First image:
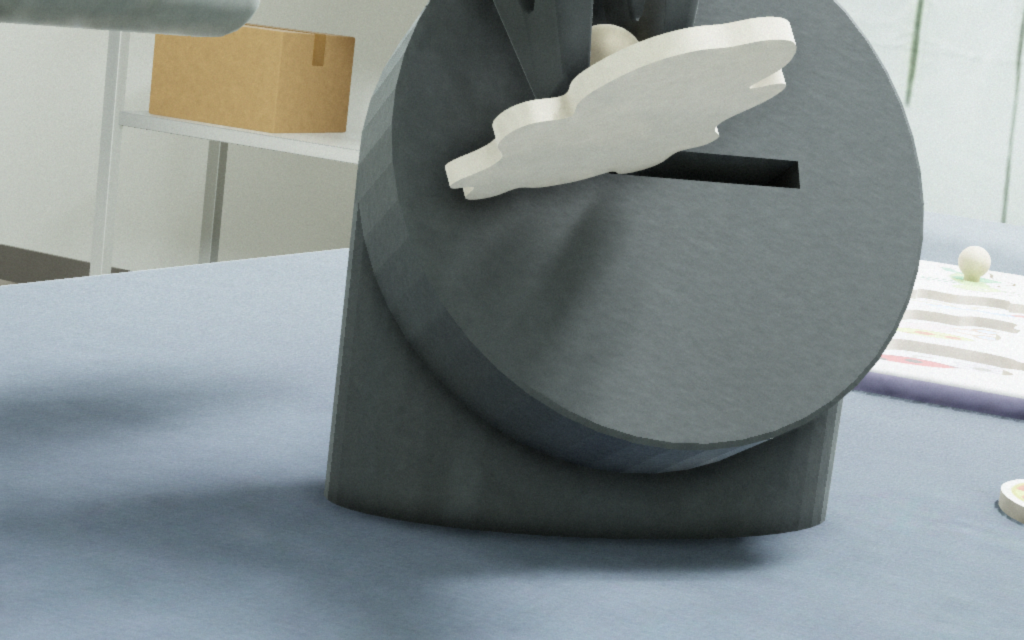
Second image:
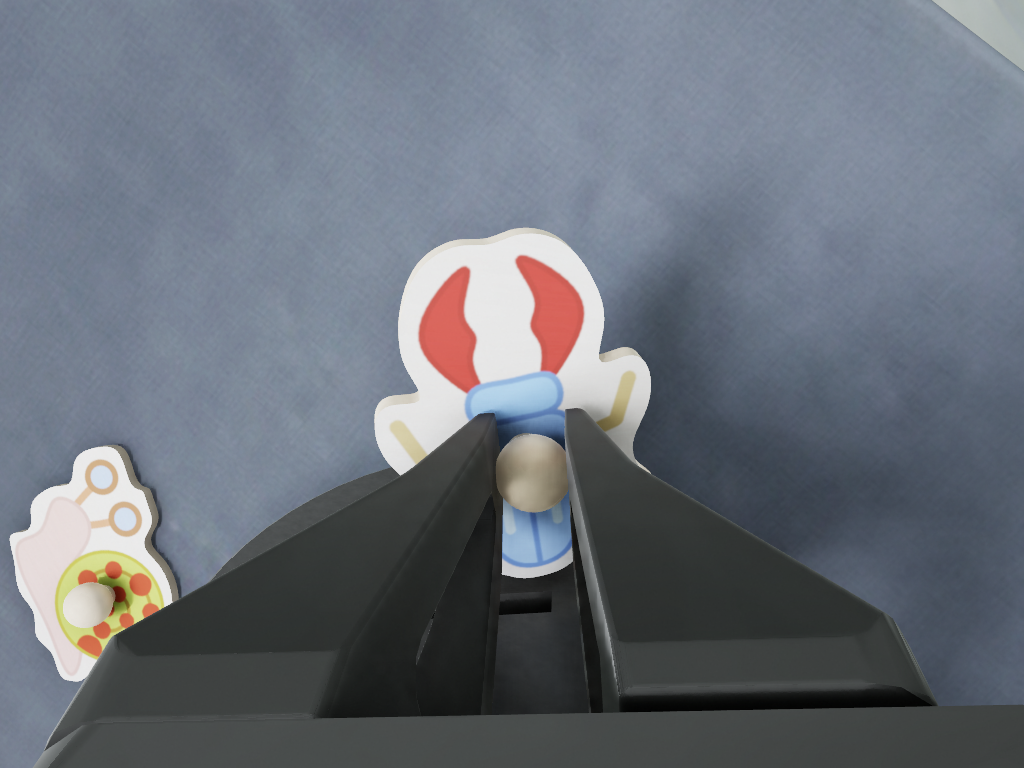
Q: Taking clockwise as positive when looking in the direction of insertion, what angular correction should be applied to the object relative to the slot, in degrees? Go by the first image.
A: 14°
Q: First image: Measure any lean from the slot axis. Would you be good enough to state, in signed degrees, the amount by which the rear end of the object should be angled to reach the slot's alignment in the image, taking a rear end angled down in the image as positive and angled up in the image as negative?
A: -2°
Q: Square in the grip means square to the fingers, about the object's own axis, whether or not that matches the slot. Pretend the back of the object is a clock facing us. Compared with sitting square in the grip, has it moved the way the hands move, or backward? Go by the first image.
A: It has moved backward, 13°.
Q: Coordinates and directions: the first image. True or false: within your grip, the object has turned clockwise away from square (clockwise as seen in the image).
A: False
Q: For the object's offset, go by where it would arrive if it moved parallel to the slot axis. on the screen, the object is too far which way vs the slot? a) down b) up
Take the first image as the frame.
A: a
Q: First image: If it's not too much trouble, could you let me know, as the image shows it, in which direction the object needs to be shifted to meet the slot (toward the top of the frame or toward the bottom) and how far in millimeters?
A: Toward the top of the frame, 5.9 mm
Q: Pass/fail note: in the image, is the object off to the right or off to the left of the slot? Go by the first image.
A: Off to the left
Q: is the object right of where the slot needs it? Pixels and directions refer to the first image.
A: no
